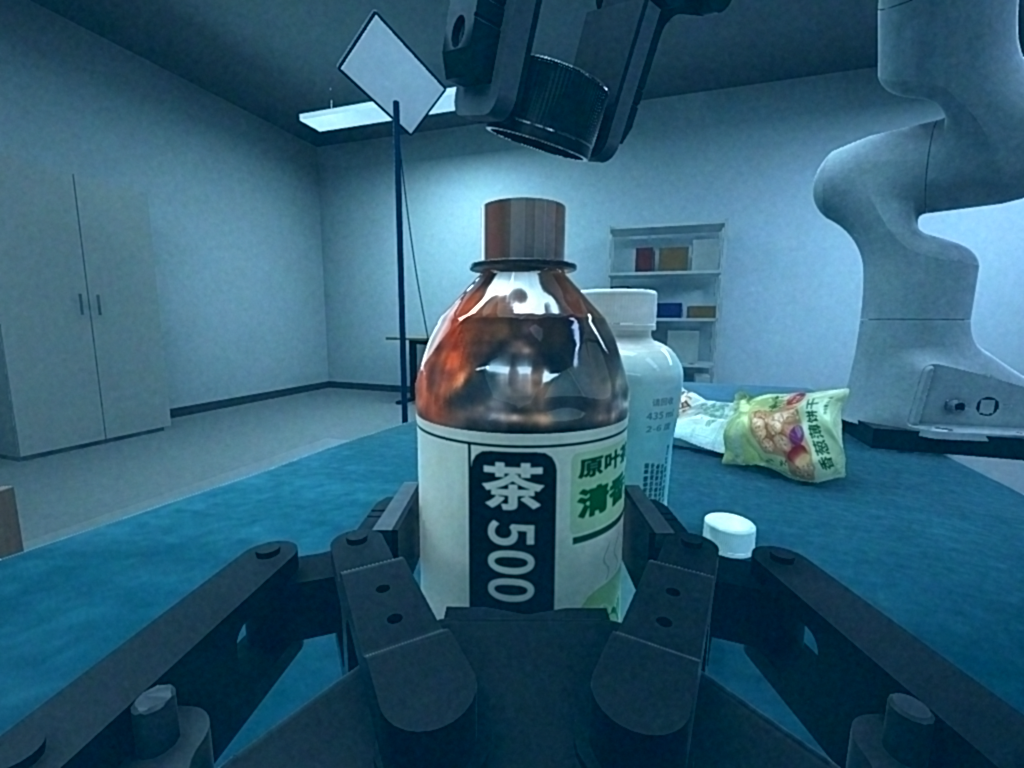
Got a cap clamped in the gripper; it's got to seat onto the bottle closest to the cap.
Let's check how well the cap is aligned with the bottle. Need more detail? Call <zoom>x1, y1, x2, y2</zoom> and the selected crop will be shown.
<zoom>400, 10, 620, 230</zoom>
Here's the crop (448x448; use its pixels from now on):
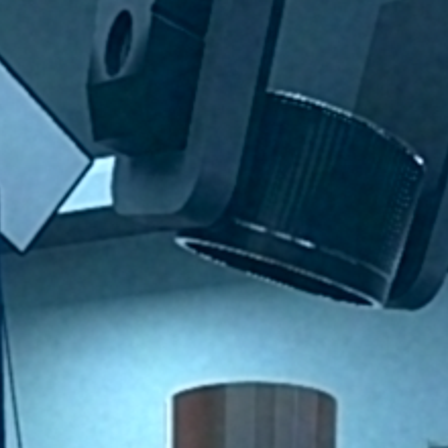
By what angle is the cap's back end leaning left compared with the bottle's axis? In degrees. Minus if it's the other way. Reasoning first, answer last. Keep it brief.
Leading end at (279, 275)
10 mm back along its center line: (302, 193)
If it were straight, that would be at (280, 196)
The difference has a component of 20.8 px right
At about 7.46 px/mm, that's 20.8 / 7.46 = 2.8 mm
Its back end leans asin(2.8 / 10) = 16° that way, so its leading end points left
=> -16
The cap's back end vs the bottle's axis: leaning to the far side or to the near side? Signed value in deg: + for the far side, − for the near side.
-16
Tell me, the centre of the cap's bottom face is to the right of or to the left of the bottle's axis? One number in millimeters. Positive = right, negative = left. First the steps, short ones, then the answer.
Leading end at (279, 275), bottle at (251, 405)
Gap along the axis ≈ 15.6 mm
Pushed straight on, it lands at (277, 394)
Its miss has a component of 25.9 px right
Scale that way ≈ 6.99 px/mm
Offset = 25.9 / 6.99 = 3.7 mm
=> 3.7
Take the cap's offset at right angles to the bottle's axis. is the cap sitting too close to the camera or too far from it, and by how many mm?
too close to the camera, 5.9 mm
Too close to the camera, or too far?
Too close.
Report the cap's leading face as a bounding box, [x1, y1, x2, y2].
[174, 238, 383, 309]
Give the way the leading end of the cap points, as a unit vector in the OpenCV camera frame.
[-0.28, 0.87, 0.40]
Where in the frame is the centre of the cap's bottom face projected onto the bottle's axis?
(253, 291)
